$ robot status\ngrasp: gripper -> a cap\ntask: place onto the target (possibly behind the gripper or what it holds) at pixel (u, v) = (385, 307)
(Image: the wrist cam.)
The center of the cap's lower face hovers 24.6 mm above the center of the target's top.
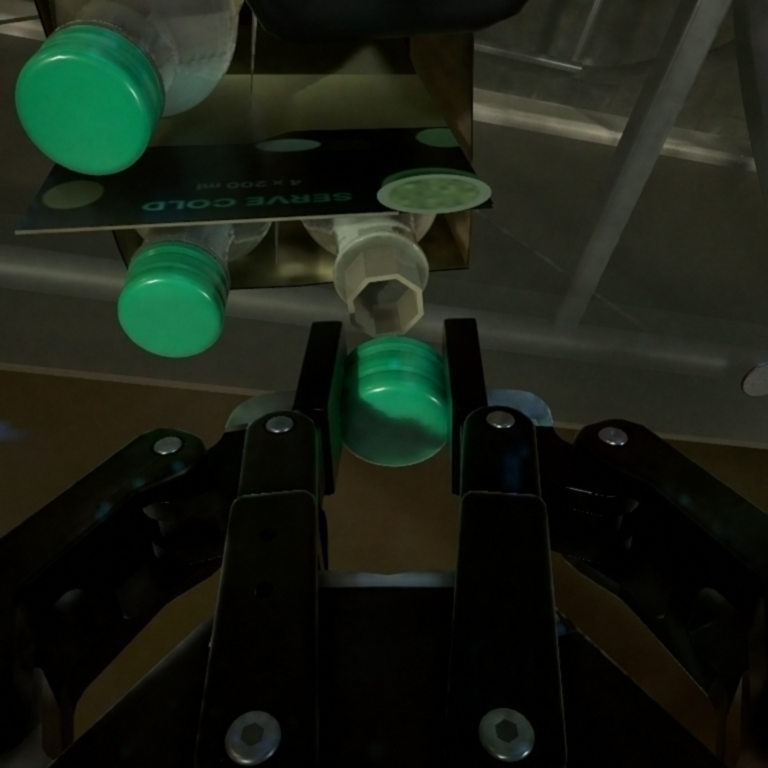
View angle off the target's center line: 35°
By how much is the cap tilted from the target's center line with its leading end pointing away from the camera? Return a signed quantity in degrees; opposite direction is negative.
1
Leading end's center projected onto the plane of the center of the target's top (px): (384, 316)
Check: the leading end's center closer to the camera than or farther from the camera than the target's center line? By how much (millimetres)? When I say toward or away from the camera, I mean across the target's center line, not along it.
Farther, 2.9 mm
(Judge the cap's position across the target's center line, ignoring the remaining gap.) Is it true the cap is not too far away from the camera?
No
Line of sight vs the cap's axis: 41°
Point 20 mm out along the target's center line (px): (393, 356)
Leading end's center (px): (394, 379)
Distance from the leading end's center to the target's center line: 3.0 mm
